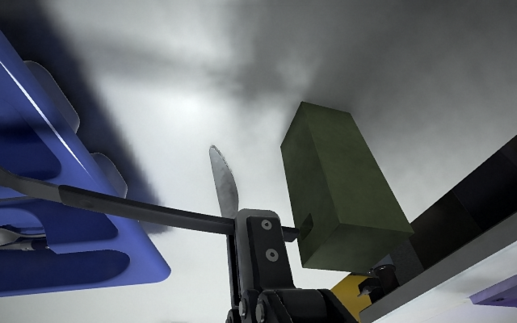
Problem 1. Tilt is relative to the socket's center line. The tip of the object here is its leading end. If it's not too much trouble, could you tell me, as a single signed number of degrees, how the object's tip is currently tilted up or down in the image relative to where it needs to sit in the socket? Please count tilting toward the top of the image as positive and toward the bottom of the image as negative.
-4°

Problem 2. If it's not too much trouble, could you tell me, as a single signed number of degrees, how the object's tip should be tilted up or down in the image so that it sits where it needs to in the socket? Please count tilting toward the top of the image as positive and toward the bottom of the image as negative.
+4°

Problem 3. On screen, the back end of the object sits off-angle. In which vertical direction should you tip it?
Down

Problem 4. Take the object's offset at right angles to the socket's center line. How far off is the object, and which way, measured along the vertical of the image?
5.0 mm toward the bottom

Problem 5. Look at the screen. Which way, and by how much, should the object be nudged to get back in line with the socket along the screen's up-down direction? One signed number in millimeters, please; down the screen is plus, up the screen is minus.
-5.0 mm

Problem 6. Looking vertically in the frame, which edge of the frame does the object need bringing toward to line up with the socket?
The top edge

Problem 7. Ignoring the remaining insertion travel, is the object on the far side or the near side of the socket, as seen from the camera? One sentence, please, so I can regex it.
It is on the far side.

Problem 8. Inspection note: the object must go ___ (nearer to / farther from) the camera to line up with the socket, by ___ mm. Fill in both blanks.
Nearer to, 5.4 mm

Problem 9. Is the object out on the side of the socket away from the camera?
Yes
